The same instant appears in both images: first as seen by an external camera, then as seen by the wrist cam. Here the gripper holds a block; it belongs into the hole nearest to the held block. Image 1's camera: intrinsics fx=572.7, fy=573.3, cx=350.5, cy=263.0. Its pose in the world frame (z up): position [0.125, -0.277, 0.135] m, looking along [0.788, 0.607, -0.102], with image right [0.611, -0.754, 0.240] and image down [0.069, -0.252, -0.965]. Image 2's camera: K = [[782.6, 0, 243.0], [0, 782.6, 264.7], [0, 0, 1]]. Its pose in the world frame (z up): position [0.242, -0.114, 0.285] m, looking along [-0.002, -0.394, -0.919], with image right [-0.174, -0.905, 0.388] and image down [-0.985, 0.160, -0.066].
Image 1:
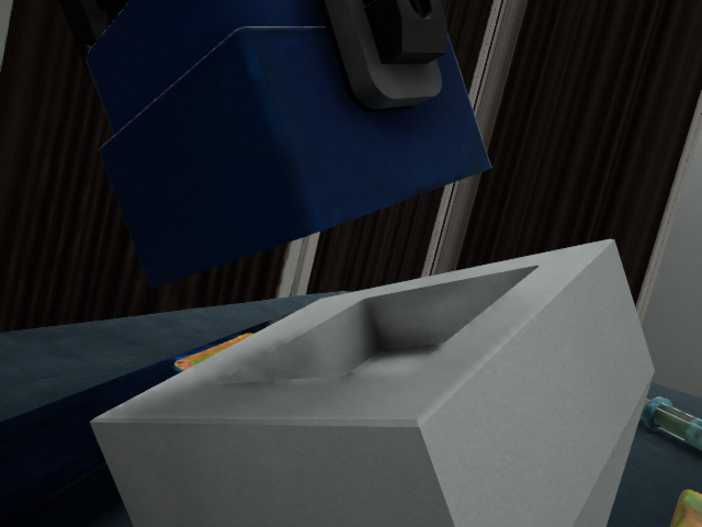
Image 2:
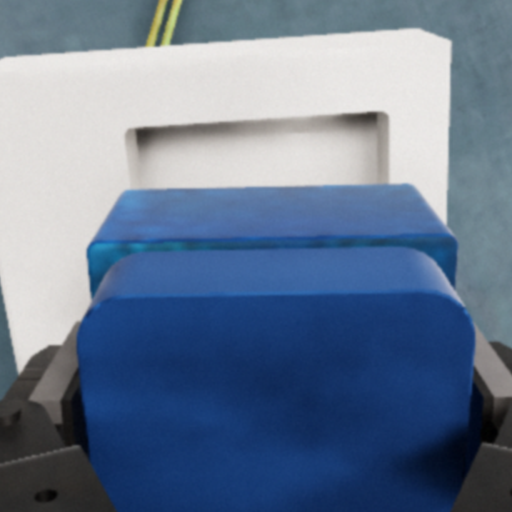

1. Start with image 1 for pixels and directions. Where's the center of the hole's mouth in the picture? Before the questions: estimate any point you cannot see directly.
[379, 323]
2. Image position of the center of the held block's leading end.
[321, 228]
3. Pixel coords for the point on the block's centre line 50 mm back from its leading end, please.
[249, 25]
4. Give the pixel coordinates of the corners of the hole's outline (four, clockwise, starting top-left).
[214, 384], [364, 298], [541, 264], [409, 371]
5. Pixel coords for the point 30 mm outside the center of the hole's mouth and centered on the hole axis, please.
[340, 213]
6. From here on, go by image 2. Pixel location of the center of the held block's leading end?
[270, 323]
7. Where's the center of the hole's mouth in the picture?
[263, 244]
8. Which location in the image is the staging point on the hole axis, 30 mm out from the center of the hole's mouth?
[266, 291]
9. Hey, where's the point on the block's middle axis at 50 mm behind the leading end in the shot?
[275, 451]
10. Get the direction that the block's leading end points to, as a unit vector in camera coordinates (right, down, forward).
[0.01, -0.34, 0.94]
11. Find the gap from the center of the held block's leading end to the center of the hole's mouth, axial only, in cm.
2.81 cm
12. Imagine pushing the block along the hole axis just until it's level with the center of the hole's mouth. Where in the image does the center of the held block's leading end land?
[266, 276]
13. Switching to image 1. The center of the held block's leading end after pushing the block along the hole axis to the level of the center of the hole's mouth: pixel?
[360, 336]
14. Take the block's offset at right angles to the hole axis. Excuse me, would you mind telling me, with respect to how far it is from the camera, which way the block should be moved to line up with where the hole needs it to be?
Farther from the camera
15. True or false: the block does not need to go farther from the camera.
False
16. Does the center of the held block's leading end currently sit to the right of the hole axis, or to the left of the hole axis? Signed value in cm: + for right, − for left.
-0.57
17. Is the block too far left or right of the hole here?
left
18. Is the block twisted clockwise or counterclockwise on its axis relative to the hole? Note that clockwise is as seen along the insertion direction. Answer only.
Clockwise
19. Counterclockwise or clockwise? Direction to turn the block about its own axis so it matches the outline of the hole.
Counterclockwise
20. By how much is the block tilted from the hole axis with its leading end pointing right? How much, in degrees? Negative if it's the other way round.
-0.3
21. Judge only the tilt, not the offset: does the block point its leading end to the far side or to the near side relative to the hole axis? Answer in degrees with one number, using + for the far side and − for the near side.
-1.1
